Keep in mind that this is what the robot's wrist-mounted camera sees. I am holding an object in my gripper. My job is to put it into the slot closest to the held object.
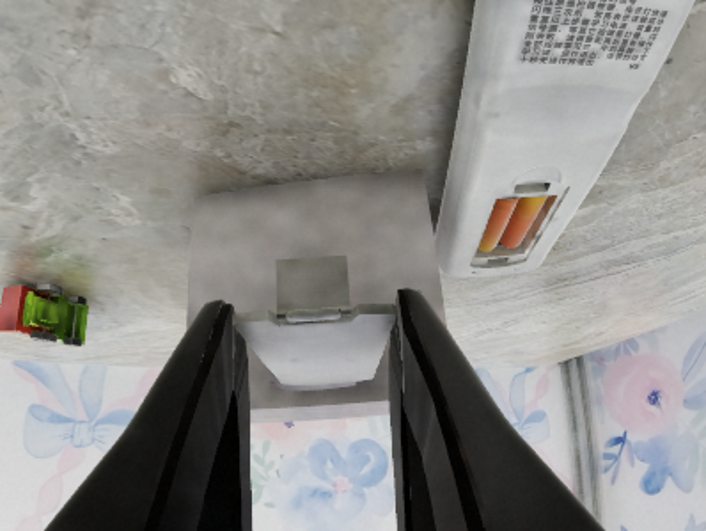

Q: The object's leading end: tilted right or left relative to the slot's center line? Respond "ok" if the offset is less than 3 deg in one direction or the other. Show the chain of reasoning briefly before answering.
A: Leading end at [327, 379]
50 mm back along its center line: [317, 331]
If it were straight, that would be at [288, 337]
The difference has a component of 28.6 px right
At about 5.85 px/mm, that's 28.6 / 5.85 = 4.9 mm
Its rear end leans asin(4.9 / 50) = 6° that way, so its leading end points left
Final answer: left
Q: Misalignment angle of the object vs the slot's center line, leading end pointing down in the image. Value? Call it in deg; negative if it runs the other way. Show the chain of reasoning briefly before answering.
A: Leading end at [327, 379]
50 mm back along its center line: [317, 331]
If it were straight, that would be at [288, 337]
The difference has a component of 6.0 px up in the image
At about 5.78 px/mm, that's 6.0 / 5.78 = 1.0 mm
Its rear end leans asin(1.0 / 50) = 1° that way, so its leading end points down in the image
Final answer: 1
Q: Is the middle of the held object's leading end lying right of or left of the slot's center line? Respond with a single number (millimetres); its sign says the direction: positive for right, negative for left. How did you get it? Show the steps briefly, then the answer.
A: Leading end at [327, 379], slot at [311, 383]
Gap along the axis ≈ 13.2 mm
Pushed straight in, it lands at [332, 385]
Its miss has a component of 21.2 px right
Scale that way ≈ 3.32 px/mm
Offset = 21.2 / 3.32 = 6.4 mm
Final answer: 6.4
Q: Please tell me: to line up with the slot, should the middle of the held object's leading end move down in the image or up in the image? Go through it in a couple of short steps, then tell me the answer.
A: Leading end at [327, 379], slot at [311, 383]
Gap along the axis ≈ 13.2 mm
Pushed straight in, it lands at [332, 385]
Its miss has a component of 2.8 px down in the image
Scale that way ≈ 3.31 px/mm
Offset = 2.8 / 3.31 = 0.8 mm
Final answer: up
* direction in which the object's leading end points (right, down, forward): [0.02, 0.34, 0.94]
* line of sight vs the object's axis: 9 deg
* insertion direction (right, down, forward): [0.12, 0.32, 0.94]
